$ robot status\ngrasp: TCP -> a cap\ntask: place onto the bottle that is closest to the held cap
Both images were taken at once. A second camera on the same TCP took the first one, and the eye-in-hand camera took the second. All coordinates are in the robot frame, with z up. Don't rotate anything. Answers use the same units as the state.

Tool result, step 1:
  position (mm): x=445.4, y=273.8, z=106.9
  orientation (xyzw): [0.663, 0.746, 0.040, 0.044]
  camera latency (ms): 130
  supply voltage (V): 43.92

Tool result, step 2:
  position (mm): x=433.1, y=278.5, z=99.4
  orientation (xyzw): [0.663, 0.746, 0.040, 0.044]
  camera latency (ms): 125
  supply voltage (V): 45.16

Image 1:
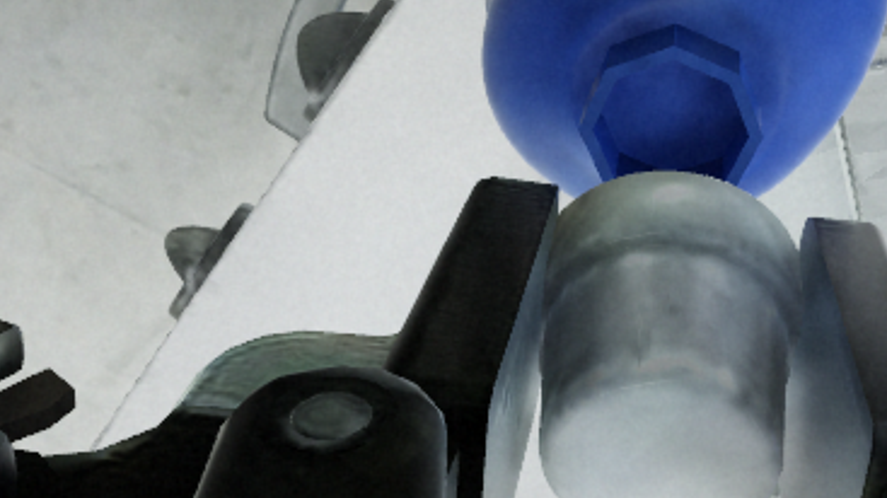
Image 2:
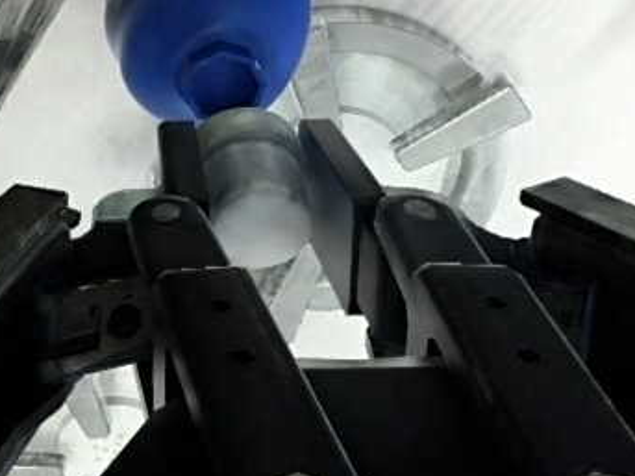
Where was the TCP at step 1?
x=445.4, y=273.8, z=106.9
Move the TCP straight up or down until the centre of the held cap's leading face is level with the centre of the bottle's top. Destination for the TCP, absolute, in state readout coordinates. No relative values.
x=433.1, y=278.5, z=76.7
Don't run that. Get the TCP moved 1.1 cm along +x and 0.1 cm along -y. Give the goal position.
x=444.1, y=277.5, z=99.4
